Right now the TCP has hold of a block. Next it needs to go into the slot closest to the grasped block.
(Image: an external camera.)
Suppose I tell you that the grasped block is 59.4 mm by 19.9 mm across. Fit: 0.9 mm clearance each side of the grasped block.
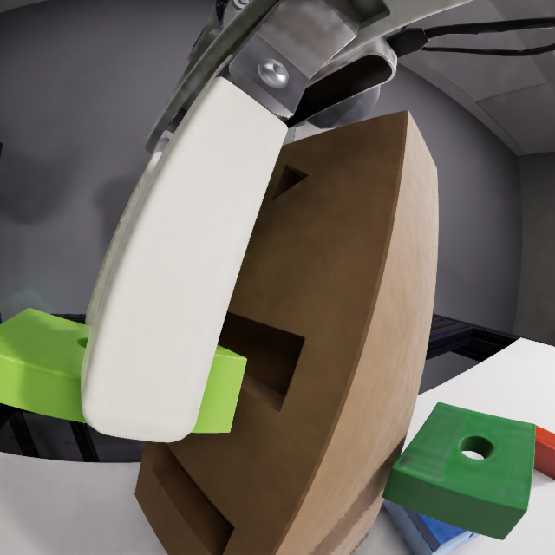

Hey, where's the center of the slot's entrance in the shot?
[229, 345]
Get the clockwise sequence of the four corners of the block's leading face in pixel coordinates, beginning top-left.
[173, 321], [249, 358], [231, 433], [163, 366]
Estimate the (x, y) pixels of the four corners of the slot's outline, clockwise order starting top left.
[200, 301], [305, 337], [279, 412], [184, 348]
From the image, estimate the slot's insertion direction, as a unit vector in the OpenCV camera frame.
[0.67, 0.35, 0.65]
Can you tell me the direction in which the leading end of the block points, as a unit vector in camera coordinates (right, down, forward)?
[0.74, 0.29, 0.60]
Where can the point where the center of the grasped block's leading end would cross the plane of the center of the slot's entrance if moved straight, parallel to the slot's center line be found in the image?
[219, 369]
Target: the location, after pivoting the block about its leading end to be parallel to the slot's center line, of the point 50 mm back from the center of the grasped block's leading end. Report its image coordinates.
[40, 320]
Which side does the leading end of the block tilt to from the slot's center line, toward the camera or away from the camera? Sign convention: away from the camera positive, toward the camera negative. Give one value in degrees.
-5.3
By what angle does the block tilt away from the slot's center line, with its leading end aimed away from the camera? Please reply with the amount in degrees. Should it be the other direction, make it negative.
-5.3
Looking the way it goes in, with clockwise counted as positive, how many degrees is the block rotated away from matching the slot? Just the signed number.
-3.1
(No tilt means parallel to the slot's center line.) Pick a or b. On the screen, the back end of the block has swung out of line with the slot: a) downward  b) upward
a
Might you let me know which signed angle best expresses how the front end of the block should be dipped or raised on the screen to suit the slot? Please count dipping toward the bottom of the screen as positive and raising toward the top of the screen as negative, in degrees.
+3.0°
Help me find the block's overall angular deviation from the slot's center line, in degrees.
6.0°
